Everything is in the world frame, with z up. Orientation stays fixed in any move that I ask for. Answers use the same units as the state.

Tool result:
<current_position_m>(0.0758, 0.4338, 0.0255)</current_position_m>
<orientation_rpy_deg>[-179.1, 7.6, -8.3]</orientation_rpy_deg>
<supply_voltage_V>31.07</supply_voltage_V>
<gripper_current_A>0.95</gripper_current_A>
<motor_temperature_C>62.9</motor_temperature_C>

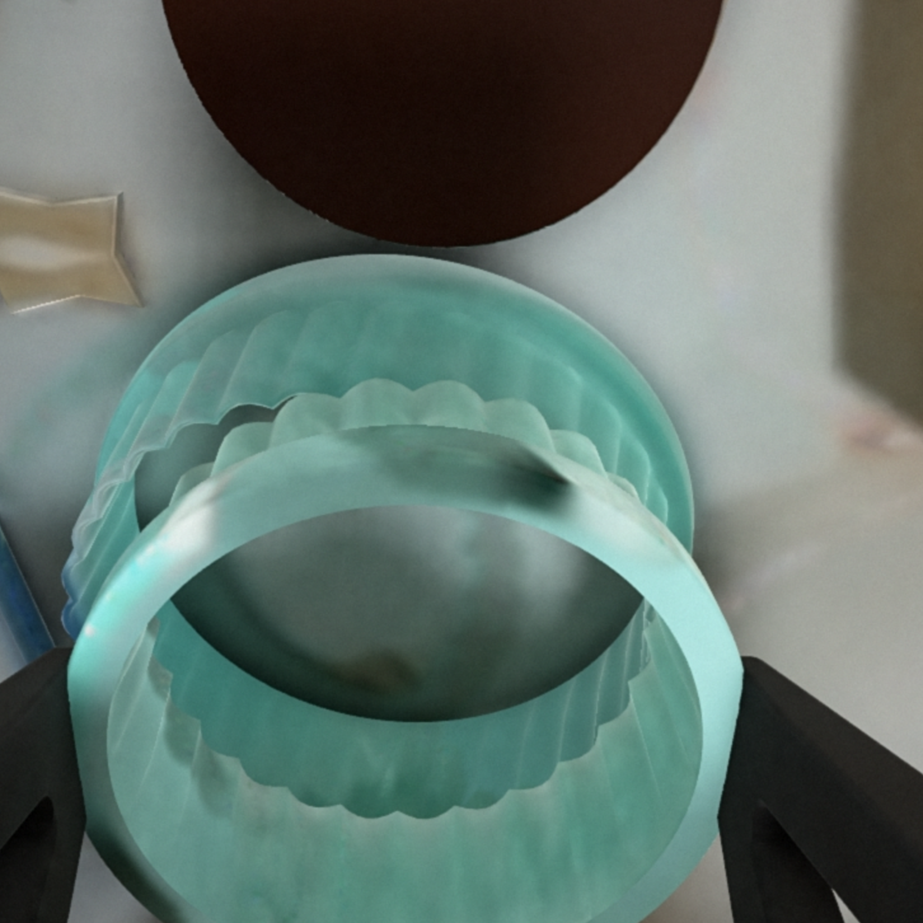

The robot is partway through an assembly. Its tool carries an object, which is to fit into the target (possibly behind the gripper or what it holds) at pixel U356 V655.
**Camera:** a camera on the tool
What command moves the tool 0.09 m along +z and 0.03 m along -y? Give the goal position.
(0.0758, 0.4038, 0.1155)
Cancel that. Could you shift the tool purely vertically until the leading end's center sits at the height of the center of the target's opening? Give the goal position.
(0.0758, 0.4338, 0.0131)
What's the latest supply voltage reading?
31.07 V
